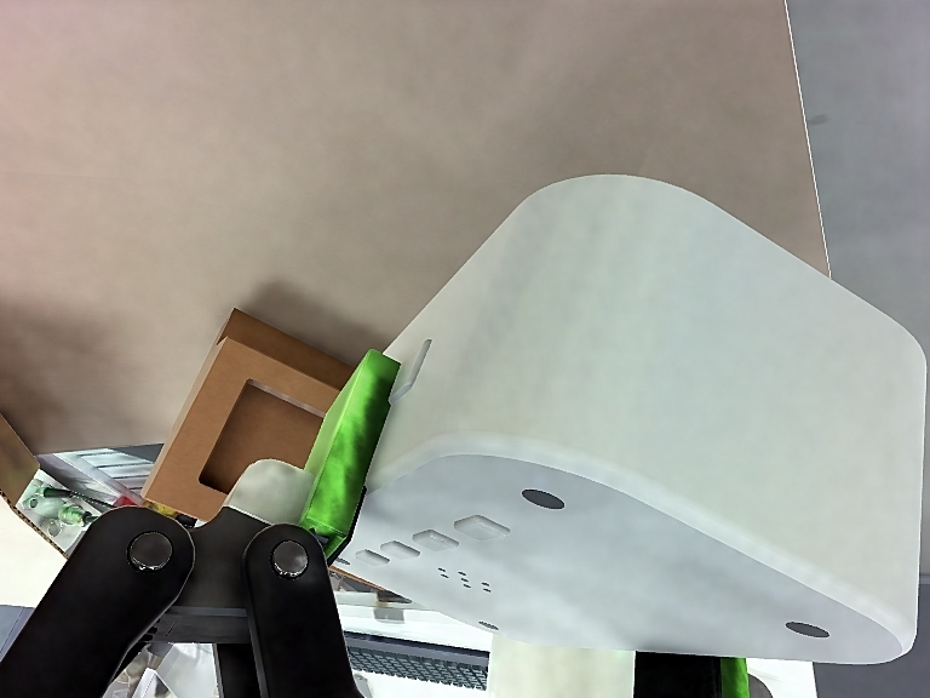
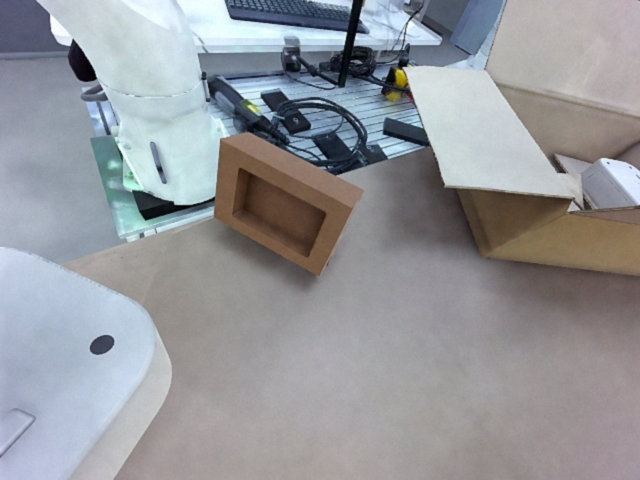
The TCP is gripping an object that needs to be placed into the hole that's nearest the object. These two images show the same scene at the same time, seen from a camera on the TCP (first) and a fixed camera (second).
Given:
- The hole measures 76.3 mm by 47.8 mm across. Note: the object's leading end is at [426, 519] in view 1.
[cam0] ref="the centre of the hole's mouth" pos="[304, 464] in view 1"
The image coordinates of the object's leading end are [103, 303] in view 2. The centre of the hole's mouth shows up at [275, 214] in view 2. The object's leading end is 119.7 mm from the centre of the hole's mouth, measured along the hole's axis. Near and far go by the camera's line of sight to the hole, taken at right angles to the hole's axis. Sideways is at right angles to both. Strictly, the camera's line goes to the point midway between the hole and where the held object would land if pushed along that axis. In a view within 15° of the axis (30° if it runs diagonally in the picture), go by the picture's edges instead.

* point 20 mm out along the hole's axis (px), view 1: [317, 464]
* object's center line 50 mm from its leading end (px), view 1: [500, 493]
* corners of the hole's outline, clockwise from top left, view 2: [238, 166], [327, 212], [307, 258], [231, 216]
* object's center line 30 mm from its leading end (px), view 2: [17, 383]
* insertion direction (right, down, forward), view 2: [0.36, -0.48, 0.80]
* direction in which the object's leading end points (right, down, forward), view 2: [0.30, -0.66, 0.69]
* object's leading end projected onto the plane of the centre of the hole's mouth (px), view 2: [266, 197]
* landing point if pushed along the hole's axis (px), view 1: [317, 495]
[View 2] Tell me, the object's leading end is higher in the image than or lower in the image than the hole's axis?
higher
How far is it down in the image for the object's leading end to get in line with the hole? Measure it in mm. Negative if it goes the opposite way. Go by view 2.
14.8
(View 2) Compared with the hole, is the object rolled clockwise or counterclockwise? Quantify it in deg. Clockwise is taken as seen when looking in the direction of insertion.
clockwise, 3°
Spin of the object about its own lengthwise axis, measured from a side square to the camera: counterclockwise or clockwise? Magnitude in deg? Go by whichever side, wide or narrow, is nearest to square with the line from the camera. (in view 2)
counterclockwise, 30°
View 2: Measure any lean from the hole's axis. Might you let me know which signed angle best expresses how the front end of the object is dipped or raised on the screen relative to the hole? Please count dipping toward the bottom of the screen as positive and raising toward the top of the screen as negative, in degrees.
-11°
